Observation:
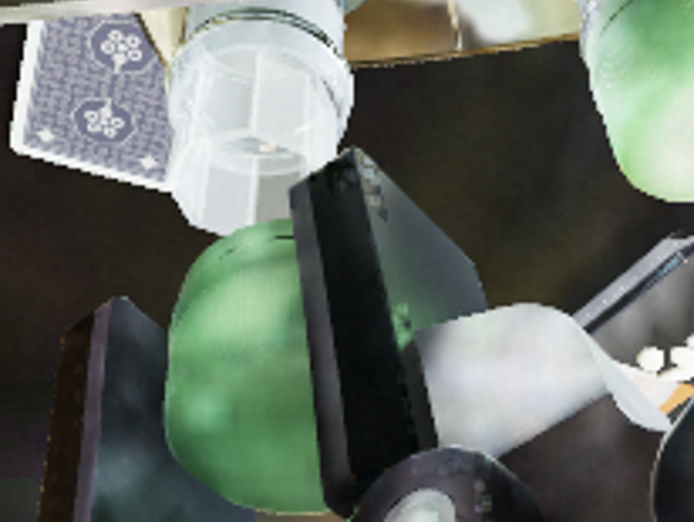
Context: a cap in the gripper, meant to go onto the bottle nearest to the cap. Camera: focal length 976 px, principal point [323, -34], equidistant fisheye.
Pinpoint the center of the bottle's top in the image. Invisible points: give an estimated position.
[250, 188]

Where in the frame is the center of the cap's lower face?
[296, 311]

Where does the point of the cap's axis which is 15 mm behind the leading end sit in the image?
[299, 411]

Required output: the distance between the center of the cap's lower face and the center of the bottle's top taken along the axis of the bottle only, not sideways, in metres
0.0195 m

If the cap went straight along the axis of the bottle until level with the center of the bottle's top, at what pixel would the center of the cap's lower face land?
[300, 180]

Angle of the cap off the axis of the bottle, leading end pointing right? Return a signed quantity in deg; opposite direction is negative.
-2

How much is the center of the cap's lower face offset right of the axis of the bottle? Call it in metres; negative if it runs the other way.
+0.0060

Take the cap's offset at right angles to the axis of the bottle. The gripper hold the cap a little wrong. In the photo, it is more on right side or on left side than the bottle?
Right side

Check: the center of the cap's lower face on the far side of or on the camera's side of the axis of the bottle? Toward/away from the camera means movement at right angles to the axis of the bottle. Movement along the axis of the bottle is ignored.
Camera's side

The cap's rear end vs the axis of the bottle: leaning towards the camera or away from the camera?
Towards

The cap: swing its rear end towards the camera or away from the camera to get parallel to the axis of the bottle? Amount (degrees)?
Away, 14°
